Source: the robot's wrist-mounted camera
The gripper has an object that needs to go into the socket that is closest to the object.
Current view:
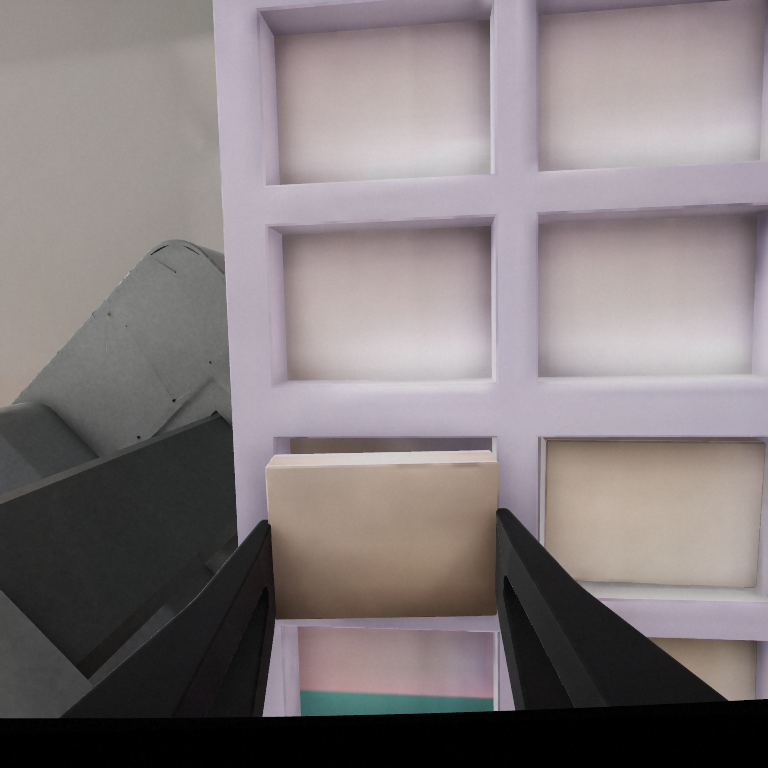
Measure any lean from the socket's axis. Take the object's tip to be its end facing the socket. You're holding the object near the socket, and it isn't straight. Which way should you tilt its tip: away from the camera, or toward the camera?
away
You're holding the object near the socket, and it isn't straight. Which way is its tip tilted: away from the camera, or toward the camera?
toward
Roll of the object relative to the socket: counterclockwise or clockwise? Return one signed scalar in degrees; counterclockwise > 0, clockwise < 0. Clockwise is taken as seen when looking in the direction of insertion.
0
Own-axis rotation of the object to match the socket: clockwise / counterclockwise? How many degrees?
0°
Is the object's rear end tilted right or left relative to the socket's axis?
right
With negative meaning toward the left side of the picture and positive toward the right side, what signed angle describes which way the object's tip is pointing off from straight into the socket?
-6°
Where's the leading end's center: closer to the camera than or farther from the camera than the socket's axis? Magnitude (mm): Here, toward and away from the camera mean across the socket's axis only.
0 mm
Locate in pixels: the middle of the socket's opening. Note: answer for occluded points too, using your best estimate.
(385, 516)
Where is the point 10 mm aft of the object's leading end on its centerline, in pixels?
(383, 543)
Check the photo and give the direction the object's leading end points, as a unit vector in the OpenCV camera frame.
[0.01, -0.17, 0.99]
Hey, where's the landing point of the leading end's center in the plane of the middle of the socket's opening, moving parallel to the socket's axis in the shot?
(386, 518)
